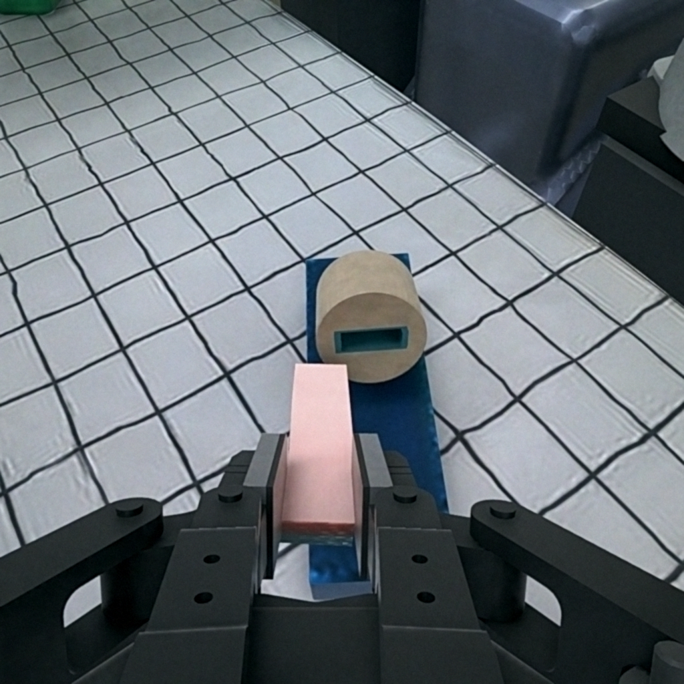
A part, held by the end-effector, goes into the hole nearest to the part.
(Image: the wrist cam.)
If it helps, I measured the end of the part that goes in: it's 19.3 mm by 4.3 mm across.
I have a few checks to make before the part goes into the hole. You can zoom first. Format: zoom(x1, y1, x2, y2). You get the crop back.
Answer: zoom(210, 280, 460, 530)
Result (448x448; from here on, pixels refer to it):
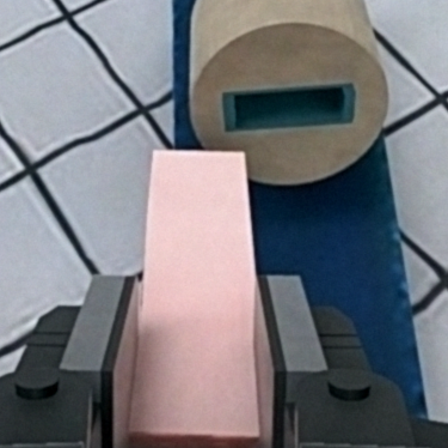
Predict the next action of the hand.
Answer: Tilt the part's rear end 2.6° away from the viewer, pivoting on its leading end. Turn it 5.5° anticlockwise, as seen from its rear end. Move the part 19.7 mm to the right and 3.1 mm toward the viewer. Then push it straight in.
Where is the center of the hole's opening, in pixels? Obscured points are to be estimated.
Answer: [289, 108]
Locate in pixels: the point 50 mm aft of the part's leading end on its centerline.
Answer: [196, 331]
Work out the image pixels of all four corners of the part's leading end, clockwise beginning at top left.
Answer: [153, 149], [244, 151], [243, 165], [153, 164]
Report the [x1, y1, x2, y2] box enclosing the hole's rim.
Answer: [232, 86, 344, 128]
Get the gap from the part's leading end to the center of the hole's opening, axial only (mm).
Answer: 11.8 mm
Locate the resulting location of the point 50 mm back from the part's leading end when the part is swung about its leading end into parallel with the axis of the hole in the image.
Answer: [198, 341]
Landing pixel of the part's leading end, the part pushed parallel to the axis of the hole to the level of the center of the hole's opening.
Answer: [199, 124]
